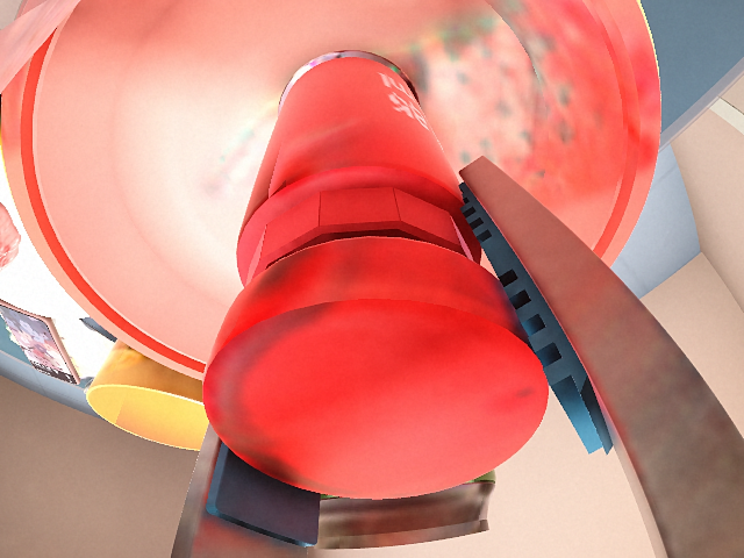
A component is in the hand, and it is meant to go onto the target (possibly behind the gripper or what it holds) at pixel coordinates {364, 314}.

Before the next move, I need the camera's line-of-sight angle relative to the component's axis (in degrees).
49°

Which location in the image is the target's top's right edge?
[479, 303]

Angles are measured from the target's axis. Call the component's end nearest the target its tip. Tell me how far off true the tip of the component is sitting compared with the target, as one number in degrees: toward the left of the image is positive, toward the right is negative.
-4°

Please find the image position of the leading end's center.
[375, 372]

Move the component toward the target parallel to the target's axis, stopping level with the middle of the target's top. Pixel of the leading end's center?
[369, 312]

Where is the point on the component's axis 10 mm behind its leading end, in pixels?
[375, 427]

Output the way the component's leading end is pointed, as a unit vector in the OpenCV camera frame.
[0.00, -0.56, 0.83]

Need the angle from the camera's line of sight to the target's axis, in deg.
54°

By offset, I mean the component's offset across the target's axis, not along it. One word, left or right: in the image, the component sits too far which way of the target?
right

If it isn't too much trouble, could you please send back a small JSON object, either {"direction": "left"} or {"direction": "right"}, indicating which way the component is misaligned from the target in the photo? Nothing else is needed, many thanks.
{"direction": "right"}

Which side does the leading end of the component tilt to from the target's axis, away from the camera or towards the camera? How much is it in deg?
Away, 14°

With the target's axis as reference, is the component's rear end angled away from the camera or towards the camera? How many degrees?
Towards, 14°

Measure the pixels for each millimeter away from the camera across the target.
3.4

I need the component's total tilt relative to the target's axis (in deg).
15°
